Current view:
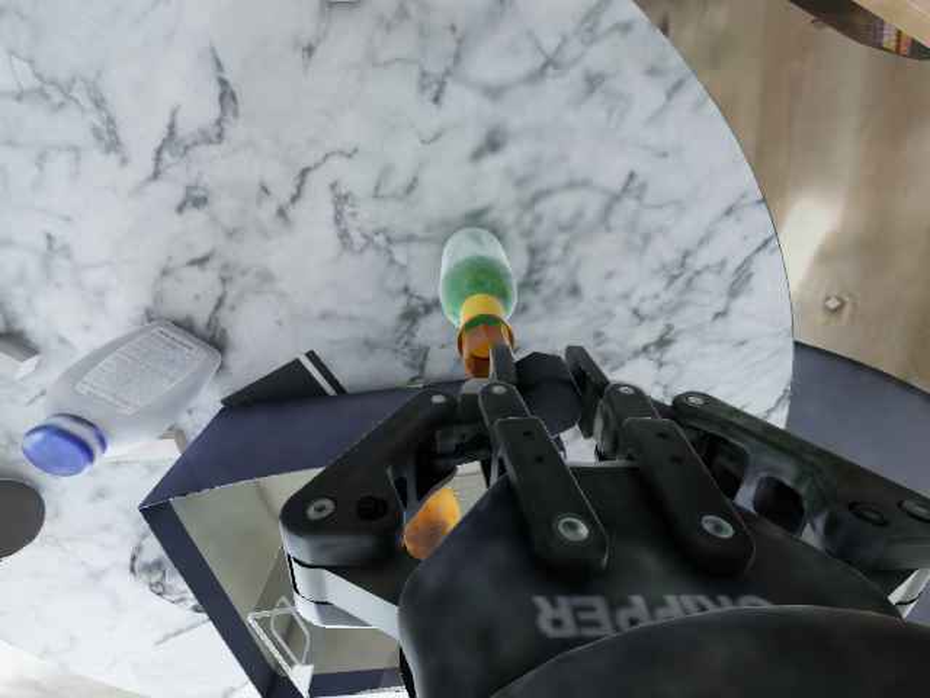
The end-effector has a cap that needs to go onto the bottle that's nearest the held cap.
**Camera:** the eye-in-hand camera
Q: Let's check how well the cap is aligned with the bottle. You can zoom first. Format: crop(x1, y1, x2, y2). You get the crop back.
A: crop(420, 240, 670, 490)
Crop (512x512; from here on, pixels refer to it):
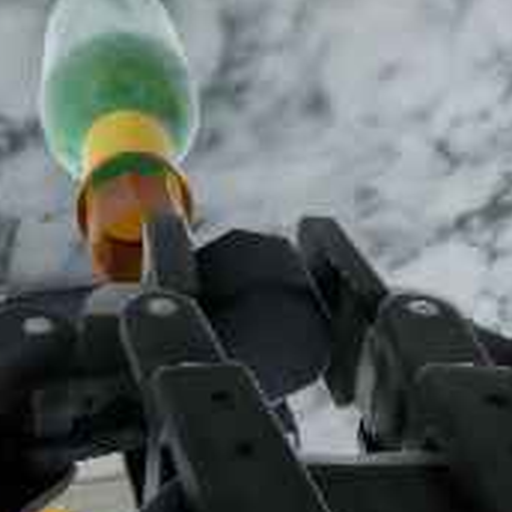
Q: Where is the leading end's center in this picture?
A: [240, 285]
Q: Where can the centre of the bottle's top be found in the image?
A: [141, 251]
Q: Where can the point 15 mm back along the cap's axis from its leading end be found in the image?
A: [255, 328]
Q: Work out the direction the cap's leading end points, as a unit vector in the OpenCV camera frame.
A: [-0.02, -0.44, 0.90]
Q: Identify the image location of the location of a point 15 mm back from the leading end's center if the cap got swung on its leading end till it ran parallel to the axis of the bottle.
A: [255, 329]
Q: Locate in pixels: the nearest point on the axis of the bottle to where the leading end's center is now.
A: [146, 288]
